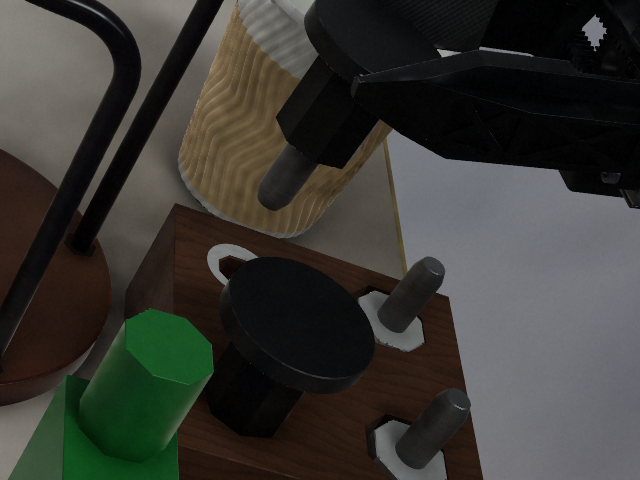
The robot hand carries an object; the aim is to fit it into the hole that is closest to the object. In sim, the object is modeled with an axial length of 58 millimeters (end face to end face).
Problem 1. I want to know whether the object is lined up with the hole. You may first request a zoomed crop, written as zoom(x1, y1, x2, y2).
zoom(120, 70, 390, 340)
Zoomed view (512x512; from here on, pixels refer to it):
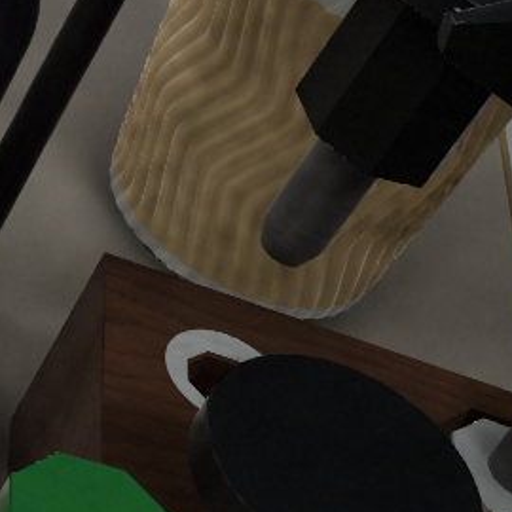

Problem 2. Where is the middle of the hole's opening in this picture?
(226, 377)

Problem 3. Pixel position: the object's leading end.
(281, 250)

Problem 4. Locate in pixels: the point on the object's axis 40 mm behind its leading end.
(429, 44)

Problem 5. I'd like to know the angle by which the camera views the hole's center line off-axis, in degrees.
53°

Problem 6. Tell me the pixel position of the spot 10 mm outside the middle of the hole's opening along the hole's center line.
(255, 331)

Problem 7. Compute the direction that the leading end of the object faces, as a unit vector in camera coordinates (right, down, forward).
[-0.52, 0.68, 0.51]

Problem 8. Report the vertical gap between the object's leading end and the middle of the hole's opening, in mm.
27.3 mm

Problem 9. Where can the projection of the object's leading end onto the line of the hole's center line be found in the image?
(306, 247)

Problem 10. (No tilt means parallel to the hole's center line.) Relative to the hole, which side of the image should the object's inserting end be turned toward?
Right

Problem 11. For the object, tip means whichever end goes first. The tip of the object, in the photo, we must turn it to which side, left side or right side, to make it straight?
right

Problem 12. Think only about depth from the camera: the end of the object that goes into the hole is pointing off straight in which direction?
Toward the camera

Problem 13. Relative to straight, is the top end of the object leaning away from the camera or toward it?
It leans 3 degrees away from the camera.

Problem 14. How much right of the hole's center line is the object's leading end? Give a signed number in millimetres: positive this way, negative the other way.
-2.9

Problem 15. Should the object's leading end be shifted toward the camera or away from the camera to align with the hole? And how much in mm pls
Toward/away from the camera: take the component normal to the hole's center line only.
Away, 4.0 mm
